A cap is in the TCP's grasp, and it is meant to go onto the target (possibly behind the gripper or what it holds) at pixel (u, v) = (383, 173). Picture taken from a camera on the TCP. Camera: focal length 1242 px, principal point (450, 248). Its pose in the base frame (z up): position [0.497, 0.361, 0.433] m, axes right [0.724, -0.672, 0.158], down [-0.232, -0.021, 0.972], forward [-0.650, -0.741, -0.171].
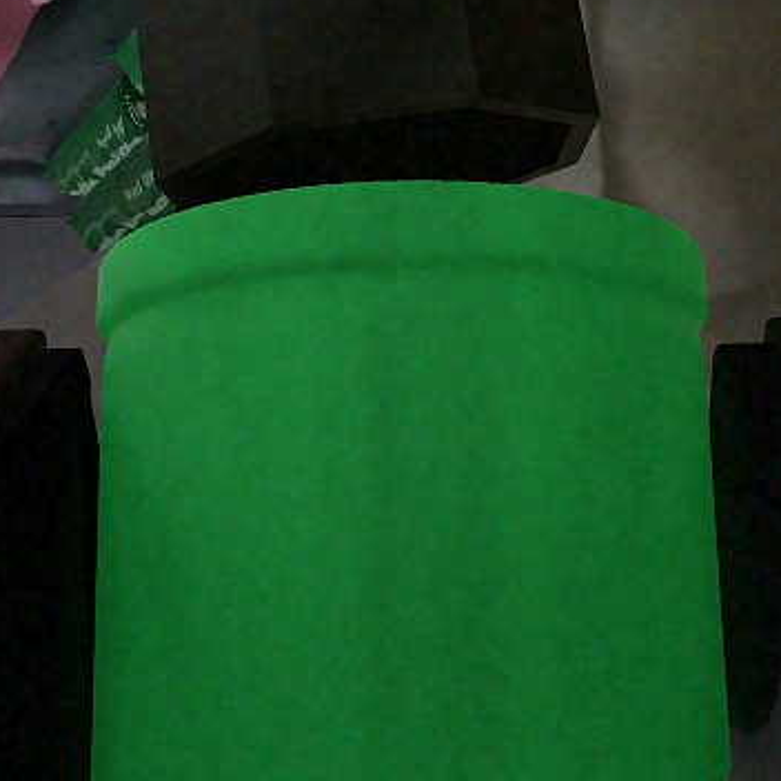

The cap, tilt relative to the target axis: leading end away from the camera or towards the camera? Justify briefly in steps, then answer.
If it were straight, the cap would be seen about 81° from end-on
It's seen about 74° from end-on
Its rear end leans 81 - 74 = 7° towards the camera, so its leading end points away from the camera
=> away
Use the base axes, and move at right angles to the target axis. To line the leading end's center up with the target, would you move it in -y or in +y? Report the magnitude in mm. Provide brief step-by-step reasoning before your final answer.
Move right ≈ -0.2 mm, along [0.72, -0.69, 0.00]
Move away from the camera ≈ 3.5 mm, along [-0.69, -0.72, 0.00]
y: -0.2 × -0.69 + 3.5 × -0.72 = -2.4 mm
=> -y, 2.4 mm
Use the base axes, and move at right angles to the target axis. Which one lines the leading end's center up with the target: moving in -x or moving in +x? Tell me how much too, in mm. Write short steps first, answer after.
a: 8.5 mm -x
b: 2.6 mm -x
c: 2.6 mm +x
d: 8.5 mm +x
Move right ≈ -0.2 mm, along [0.72, -0.69, 0.00]
Move away from the camera ≈ 3.5 mm, along [-0.69, -0.72, 0.00]
x: -0.2 × 0.72 + 3.5 × -0.69 = -2.6 mm
=> b
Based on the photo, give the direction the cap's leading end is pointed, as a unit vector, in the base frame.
[0.01, -0.18, -0.98]
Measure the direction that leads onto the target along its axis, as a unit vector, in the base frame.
[0.00, 0.00, -1.00]
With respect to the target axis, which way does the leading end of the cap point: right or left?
right
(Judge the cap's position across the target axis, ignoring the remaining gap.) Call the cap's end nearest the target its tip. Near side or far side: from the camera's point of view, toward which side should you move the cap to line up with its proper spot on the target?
Far side
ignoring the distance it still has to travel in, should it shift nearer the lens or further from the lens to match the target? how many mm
further from the lens, 3.5 mm
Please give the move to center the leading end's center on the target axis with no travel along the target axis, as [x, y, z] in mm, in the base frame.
[-2.6, -2.4, 0.0]
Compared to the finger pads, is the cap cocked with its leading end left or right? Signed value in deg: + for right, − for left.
0
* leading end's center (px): (404, 279)
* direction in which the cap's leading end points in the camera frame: [-0.03, -0.96, 0.29]
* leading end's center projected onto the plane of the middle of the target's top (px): (385, 157)
